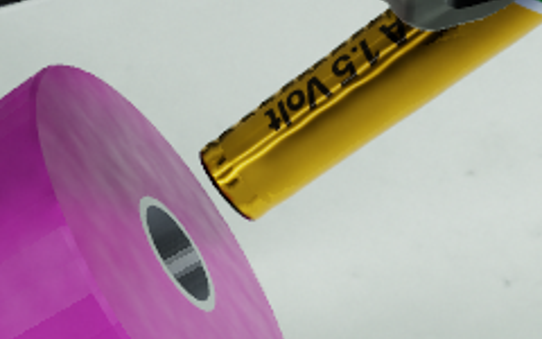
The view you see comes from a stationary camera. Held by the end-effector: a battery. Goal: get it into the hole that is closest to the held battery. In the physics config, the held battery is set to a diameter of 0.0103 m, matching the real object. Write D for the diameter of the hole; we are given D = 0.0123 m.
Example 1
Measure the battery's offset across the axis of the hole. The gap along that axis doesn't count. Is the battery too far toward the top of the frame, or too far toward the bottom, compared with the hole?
Too far toward the top
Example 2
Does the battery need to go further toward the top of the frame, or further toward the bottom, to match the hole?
Further toward the bottom
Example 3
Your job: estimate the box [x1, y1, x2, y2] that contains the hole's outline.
[145, 205, 209, 301]
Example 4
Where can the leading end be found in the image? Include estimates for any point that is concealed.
[225, 186]
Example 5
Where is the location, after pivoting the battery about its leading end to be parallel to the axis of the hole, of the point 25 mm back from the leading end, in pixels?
[436, 62]
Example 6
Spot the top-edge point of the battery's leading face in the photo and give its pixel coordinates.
[198, 150]
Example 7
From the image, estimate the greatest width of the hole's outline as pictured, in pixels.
110 px
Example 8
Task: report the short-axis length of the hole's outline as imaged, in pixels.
33 px
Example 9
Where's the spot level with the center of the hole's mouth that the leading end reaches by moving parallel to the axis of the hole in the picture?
[165, 221]
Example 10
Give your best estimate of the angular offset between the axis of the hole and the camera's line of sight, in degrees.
72°
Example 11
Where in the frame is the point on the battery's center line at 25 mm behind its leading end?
[423, 44]
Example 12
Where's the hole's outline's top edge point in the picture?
[149, 205]
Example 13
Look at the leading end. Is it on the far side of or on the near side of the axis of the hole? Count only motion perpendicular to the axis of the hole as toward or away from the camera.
far side
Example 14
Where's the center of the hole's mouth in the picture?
[178, 252]
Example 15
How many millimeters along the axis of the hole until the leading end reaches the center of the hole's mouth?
8.2 mm
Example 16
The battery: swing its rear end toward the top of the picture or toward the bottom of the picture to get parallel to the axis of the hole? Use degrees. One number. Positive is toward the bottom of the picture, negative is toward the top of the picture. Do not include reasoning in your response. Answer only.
+5
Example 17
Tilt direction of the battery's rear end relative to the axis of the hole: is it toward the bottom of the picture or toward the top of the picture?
up
